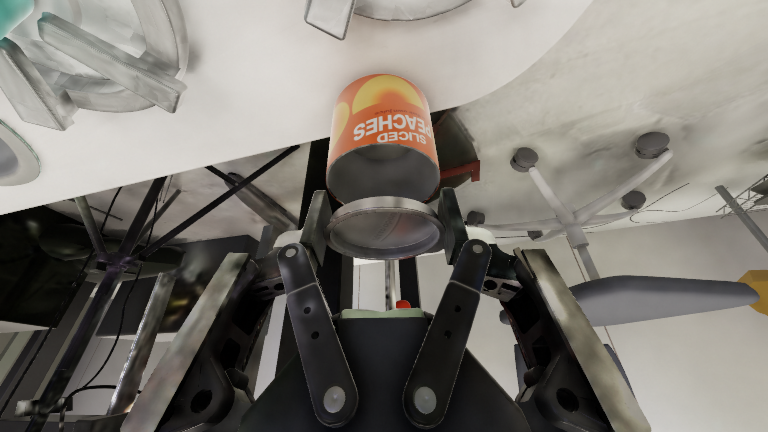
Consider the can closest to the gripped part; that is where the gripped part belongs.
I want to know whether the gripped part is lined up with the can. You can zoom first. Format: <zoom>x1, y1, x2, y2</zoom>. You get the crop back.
<zoom>300, 90, 490, 280</zoom>
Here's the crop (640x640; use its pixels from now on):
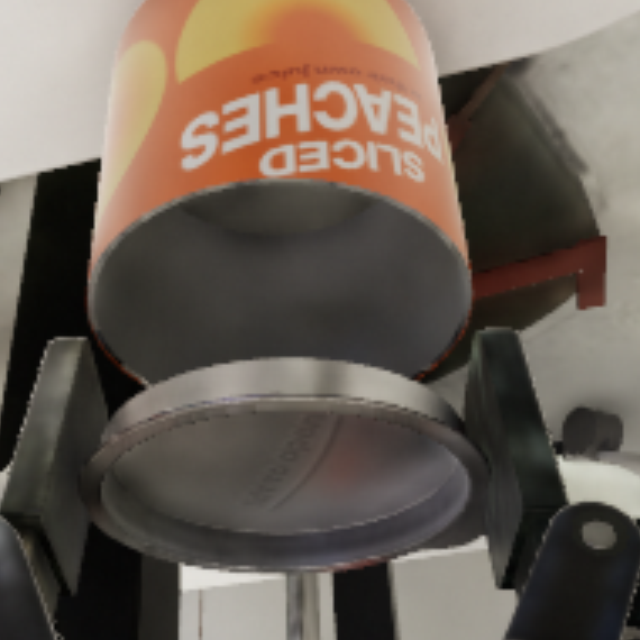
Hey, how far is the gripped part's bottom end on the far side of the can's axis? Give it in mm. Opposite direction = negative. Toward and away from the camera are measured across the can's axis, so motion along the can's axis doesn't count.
10.9
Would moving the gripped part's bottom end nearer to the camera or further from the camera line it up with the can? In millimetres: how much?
10.9 mm nearer
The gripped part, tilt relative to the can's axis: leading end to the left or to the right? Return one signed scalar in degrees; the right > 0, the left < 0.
0
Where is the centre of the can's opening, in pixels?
(280, 317)
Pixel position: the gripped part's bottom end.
(284, 460)
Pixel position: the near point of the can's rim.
(277, 178)
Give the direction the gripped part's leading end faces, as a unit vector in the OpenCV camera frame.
[-0.02, -0.87, 0.50]
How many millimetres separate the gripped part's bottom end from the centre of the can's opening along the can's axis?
21.3 mm
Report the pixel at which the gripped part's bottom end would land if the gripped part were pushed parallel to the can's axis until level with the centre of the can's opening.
(282, 355)
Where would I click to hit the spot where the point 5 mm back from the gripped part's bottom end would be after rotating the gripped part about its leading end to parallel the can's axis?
(285, 487)
